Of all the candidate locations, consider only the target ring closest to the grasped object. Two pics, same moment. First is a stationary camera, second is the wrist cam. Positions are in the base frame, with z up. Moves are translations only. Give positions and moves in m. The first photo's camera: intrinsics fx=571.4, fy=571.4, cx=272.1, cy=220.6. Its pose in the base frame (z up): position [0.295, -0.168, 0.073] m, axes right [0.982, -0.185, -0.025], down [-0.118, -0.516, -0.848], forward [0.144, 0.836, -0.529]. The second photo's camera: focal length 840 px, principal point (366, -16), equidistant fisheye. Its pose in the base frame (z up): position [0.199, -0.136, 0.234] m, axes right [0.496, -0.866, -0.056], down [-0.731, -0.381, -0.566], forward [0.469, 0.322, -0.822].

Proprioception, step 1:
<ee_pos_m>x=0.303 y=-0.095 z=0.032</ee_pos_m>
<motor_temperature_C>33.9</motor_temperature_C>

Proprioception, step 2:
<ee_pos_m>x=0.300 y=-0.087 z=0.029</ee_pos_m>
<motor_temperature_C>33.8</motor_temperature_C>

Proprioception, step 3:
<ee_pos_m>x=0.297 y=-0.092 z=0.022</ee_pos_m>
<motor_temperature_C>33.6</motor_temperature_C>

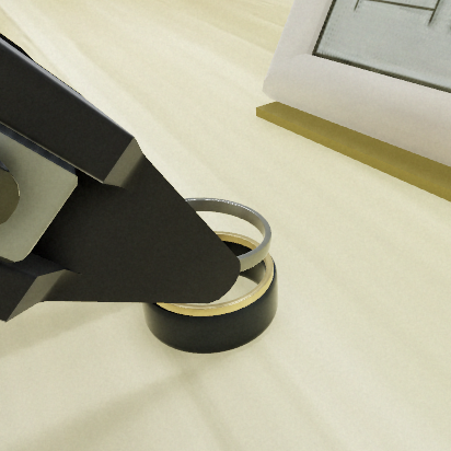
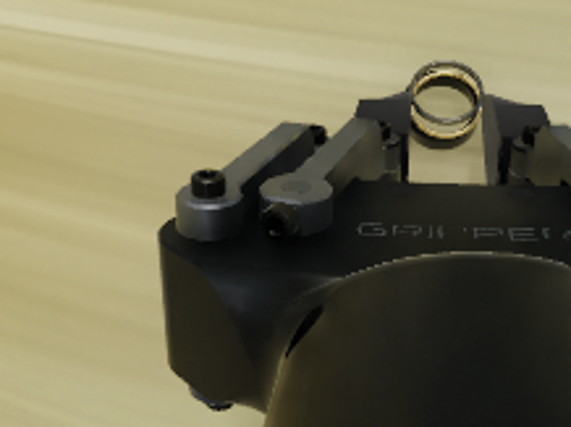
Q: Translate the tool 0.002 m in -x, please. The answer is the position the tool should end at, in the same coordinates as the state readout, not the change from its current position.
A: x=0.295 y=-0.092 z=0.022
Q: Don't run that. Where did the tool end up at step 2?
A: x=0.300 y=-0.087 z=0.029
